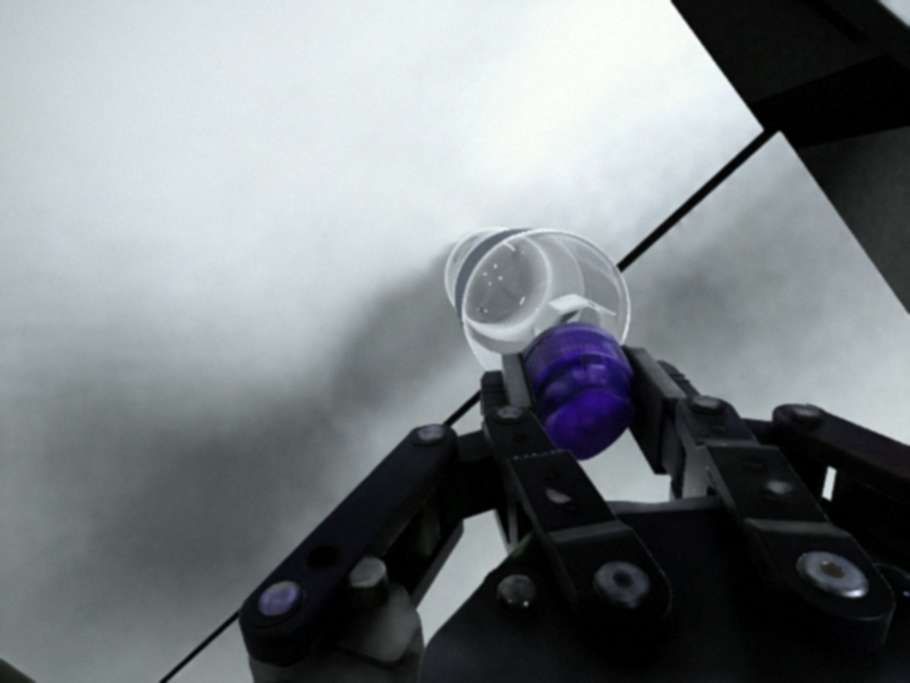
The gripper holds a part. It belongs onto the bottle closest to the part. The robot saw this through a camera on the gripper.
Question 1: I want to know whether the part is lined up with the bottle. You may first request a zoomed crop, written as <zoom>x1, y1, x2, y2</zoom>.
<zoom>460, 280, 660, 480</zoom>
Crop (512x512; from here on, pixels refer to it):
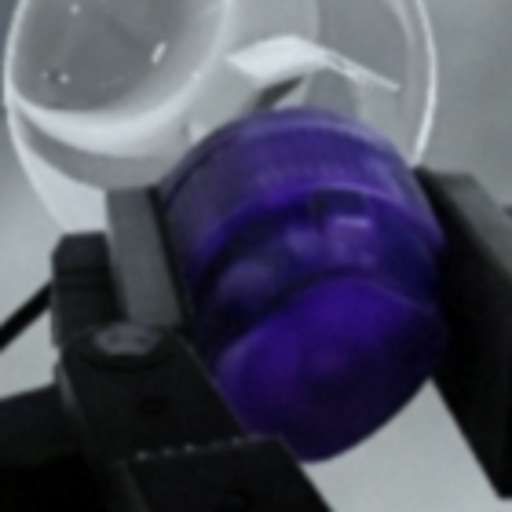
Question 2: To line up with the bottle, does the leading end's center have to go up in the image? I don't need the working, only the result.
yes
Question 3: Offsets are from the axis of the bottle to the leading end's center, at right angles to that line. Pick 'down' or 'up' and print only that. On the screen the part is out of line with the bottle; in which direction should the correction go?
up
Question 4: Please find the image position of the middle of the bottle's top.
(319, 155)
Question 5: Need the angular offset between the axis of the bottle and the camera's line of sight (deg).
22°
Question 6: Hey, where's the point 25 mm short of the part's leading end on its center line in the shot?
(327, 352)
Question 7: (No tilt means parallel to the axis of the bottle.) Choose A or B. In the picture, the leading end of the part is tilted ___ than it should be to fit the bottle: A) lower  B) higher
B
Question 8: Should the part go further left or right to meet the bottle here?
right
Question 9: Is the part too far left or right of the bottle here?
left
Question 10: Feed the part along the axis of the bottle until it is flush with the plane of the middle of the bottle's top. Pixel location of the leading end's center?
(251, 193)
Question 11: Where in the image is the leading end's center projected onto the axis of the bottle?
(358, 182)
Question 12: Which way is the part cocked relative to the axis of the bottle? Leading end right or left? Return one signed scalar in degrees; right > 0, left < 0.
4
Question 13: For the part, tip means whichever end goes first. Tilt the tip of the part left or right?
Left
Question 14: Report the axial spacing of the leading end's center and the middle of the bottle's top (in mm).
15.0 mm
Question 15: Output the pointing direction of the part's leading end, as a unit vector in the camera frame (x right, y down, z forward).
[0.01, -0.49, 0.87]
